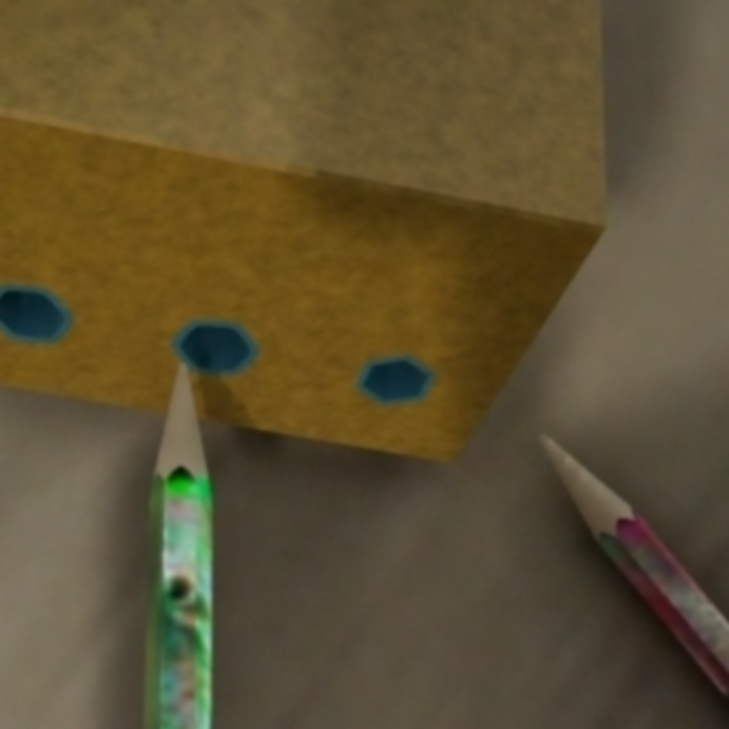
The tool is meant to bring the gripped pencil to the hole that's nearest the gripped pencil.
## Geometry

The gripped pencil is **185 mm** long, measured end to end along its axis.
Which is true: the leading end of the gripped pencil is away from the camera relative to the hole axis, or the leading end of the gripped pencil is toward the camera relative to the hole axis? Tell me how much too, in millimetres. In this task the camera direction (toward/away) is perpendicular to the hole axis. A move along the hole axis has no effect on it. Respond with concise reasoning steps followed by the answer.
Leading end at (182, 365), hole at (215, 348)
Gap along the axis ≈ 6.4 mm
Pushed straight in, it lands at (188, 325)
Its miss has a component of 19.3 px toward the camera
Scale that way ≈ 4.87 px/mm
Offset = 19.3 / 4.87 = 4.0 mm
So: toward, 4.0 mm

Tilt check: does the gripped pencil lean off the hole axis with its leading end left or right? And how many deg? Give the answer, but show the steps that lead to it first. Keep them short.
Leading end at (182, 365)
30 mm back along its center line: (179, 566)
If it were straight, that would be at (156, 570)
The difference has a component of 23.2 px right
At about 8.31 px/mm, that's 23.2 / 8.31 = 2.8 mm
Its back end leans asin(2.8 / 30) = 5° that way, so its leading end points left
So: left, 5°

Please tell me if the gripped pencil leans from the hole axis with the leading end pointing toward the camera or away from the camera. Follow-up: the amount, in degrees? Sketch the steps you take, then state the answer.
If it were straight, the gripped pencil would be seen about 53° from end-on
It's seen about 51° from end-on
Its back end leans 53 - 51 = 2° toward the camera, so its leading end points away from the camera
So: away, 2°

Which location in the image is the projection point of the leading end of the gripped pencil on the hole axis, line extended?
(210, 388)

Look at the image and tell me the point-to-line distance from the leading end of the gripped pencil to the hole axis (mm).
5.6 mm
